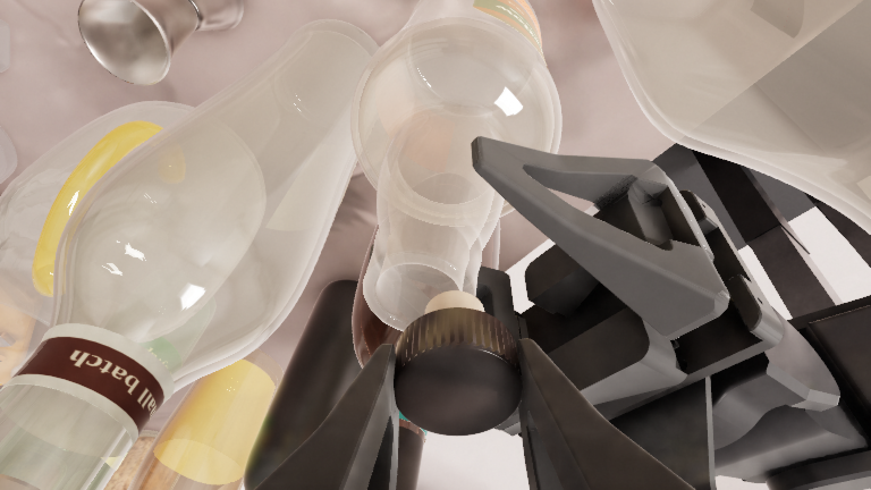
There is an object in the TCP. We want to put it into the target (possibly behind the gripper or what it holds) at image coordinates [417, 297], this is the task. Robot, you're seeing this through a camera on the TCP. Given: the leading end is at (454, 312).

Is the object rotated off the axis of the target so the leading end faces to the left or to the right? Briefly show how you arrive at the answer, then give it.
Leading end at (454, 312)
20 mm back along its center line: (456, 369)
If it were straight, that would be at (446, 376)
The difference has a component of 9.0 px to the right
At about 4.45 px/mm, that's 9.0 / 4.45 = 2.0 mm
Its tail end leans asin(2.0 / 20) = 6° that way, so its leading end points to the left
=> Left
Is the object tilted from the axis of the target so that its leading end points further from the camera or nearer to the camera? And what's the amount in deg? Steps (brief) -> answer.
If it were straight, the object would be seen about 47° from end-on
It's seen about 39° from end-on
Its tail end leans 47 - 39 = 8° nearer to the camera, so its leading end points further from the camera
=> Further, 8°
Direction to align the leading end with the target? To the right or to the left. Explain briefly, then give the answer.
Leading end at (454, 312), target at (417, 297)
Gap along the axis ≈ 2.7 mm
Pushed straight in, it lands at (455, 304)
Its miss has a component of 38.3 px to the right
Scale that way ≈ 3.81 px/mm
Offset = 38.3 / 3.81 = 10.1 mm
=> Left
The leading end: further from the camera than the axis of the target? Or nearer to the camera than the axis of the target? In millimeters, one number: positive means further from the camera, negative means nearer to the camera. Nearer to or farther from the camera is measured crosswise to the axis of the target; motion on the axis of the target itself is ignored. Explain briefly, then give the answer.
Leading end at (454, 312), target at (417, 297)
Gap along the axis ≈ 2.7 mm
Pushed straight in, it lands at (455, 304)
Its miss has a component of 0.3 px further from the camera
Scale that way ≈ 2.67 px/mm
Offset = 0.3 / 2.67 = 0.1 mm
=> 0.1
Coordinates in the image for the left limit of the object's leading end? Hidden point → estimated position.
(424, 308)
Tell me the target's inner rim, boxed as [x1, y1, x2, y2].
[374, 264, 461, 327]
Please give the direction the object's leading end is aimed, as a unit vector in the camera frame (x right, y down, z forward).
[0.01, -0.52, 0.85]
